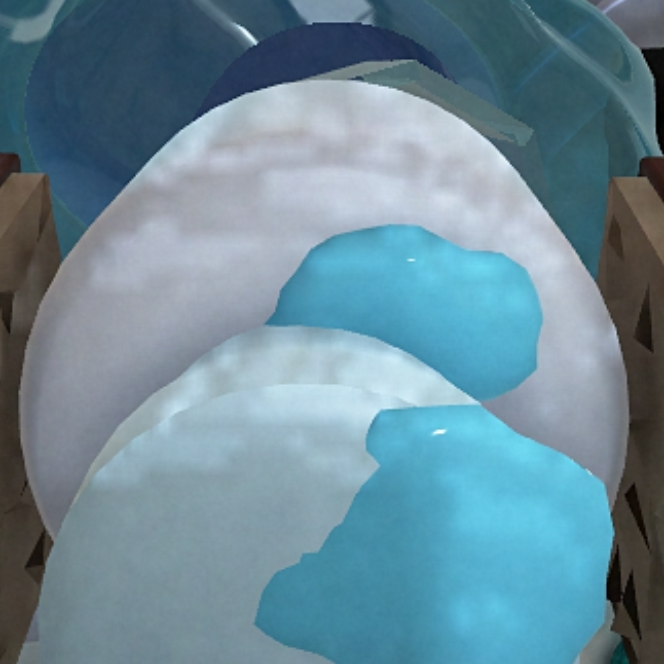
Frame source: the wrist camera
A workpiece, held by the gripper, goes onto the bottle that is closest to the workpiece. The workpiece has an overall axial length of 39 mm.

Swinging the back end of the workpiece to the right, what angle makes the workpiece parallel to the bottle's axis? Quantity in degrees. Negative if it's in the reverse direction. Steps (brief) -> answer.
Leading end at (328, 311)
30 mm back along its center line: (317, 521)
If it were straight, that would be at (426, 459)
The difference has a component of 106.6 px to the left
At about 23.65 px/mm, that's 106.6 / 23.65 = 4.5 mm
Its back end leans asin(4.5 / 30) = 9° that way, so its leading end points to the right
So: +9
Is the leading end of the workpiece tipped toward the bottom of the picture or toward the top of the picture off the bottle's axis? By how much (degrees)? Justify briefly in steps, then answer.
Leading end at (328, 311)
30 mm back along its center line: (317, 521)
If it were straight, that would be at (426, 459)
The difference has a component of 60.2 px toward the bottom of the picture
At about 23.06 px/mm, that's 60.2 / 23.06 = 2.6 mm
Its back end leans asin(2.6 / 30) = 5° that way, so its leading end points toward the top of the picture
So: up, 5°
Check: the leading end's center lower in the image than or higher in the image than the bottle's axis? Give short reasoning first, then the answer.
Leading end at (328, 311), bottle at (391, 243)
Gap along the axis ≈ 4.2 mm
Pushed straight on, it lands at (320, 299)
Its miss has a component of 54.7 px toward the bottom of the picture
Scale that way ≈ 14.02 px/mm
Offset = 54.7 / 14.02 = 3.9 mm
So: lower
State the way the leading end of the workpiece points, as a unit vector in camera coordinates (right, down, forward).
[0.02, -0.21, 0.98]
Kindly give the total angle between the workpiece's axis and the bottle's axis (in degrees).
10°
